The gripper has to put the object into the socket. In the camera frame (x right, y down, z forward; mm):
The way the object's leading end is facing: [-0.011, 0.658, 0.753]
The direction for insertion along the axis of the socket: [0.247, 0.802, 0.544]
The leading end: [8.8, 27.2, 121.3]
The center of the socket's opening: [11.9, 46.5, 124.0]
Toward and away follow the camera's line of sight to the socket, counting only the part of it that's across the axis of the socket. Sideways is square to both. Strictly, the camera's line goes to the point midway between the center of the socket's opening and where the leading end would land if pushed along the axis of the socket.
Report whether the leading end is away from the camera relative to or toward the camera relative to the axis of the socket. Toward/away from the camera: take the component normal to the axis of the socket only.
Away
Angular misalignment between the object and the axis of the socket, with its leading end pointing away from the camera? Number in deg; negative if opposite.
17
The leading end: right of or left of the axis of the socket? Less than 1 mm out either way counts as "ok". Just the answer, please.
Right
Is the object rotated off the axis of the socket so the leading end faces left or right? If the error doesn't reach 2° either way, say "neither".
Left
